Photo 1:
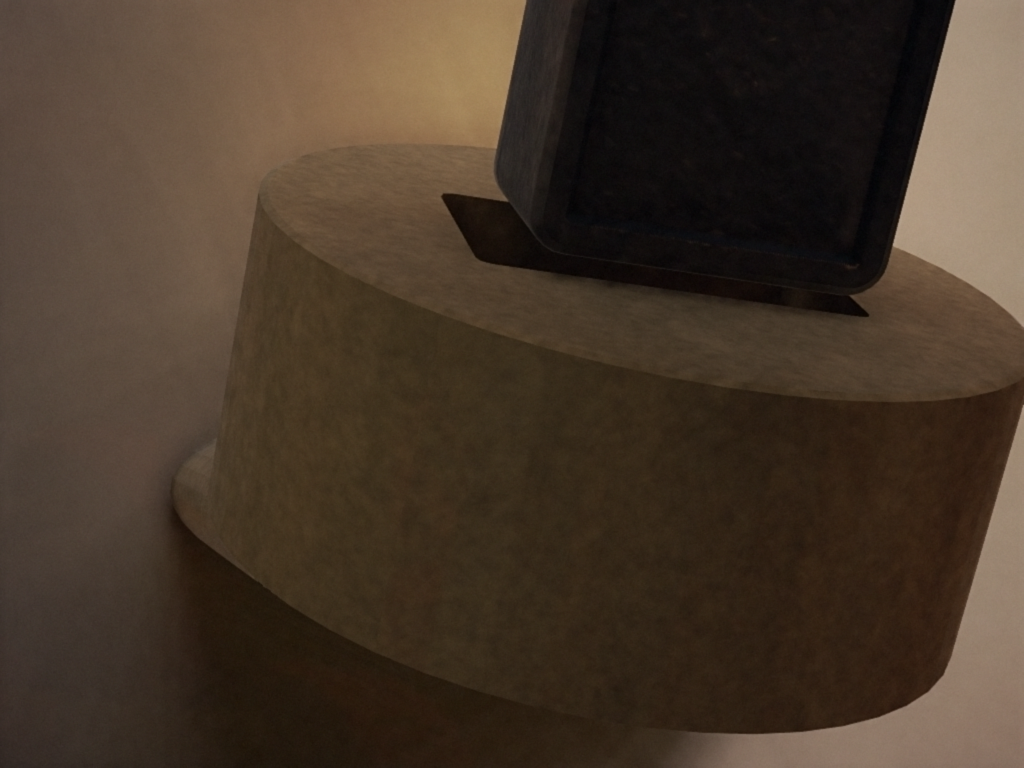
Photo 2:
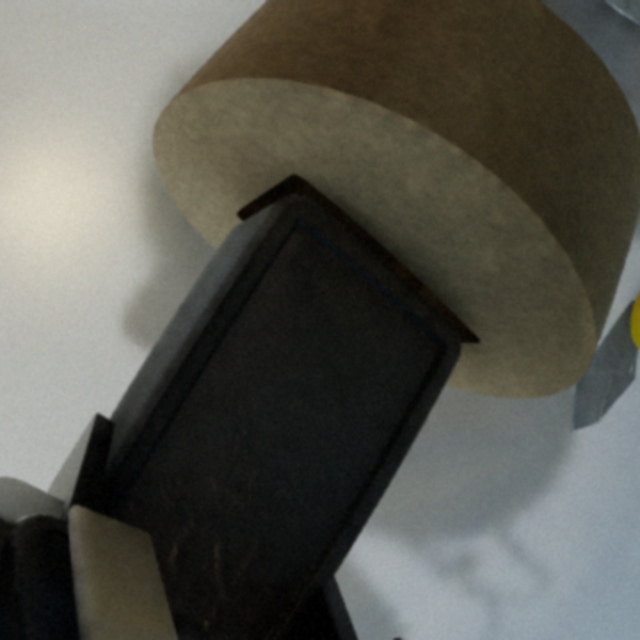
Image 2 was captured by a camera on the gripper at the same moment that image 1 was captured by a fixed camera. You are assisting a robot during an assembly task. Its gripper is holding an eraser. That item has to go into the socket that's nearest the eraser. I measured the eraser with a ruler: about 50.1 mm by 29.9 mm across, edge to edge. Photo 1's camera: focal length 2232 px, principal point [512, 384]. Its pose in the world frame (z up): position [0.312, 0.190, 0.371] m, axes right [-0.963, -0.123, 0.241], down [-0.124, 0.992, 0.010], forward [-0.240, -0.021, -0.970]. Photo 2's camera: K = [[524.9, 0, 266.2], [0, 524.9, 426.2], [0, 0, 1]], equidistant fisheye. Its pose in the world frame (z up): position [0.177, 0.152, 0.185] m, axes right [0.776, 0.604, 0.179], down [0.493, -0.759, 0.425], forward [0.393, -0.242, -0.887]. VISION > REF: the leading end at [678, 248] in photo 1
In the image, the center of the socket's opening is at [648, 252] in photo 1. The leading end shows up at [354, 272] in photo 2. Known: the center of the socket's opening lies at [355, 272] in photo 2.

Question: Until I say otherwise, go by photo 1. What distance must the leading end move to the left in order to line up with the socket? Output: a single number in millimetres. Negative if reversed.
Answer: 3.8
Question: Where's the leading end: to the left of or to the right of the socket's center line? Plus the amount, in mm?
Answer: 3.8 mm right
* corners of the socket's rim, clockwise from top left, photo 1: [437, 191], [796, 245], [873, 318], [478, 262]
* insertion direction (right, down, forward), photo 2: [0.51, -0.86, 0.07]
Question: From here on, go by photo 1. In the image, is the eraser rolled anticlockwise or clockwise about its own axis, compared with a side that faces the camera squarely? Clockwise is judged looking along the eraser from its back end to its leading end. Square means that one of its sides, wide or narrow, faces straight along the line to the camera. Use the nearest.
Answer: anticlockwise
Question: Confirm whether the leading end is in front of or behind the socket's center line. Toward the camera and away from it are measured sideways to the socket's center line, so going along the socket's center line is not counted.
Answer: in front
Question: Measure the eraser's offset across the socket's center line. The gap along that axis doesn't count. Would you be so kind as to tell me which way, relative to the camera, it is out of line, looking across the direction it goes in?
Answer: Toward the camera
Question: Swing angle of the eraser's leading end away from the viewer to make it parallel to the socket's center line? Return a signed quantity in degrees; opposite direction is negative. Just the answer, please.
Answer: 1.1
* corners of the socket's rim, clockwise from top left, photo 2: [233, 214], [295, 171], [483, 343], [392, 340]
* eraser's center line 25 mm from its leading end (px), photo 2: [295, 369]
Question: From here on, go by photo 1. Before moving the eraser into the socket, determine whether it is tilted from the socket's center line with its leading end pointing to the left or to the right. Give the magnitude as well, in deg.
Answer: 0.2 deg right
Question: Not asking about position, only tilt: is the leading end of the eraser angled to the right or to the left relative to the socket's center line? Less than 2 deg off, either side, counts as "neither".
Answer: neither
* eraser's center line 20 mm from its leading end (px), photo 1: [710, 107]
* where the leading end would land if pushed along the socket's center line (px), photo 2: [359, 263]
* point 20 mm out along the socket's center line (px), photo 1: [680, 114]
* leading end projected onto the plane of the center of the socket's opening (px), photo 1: [674, 265]
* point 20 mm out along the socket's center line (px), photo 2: [312, 345]
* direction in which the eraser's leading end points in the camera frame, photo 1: [-0.20, 0.94, 0.29]
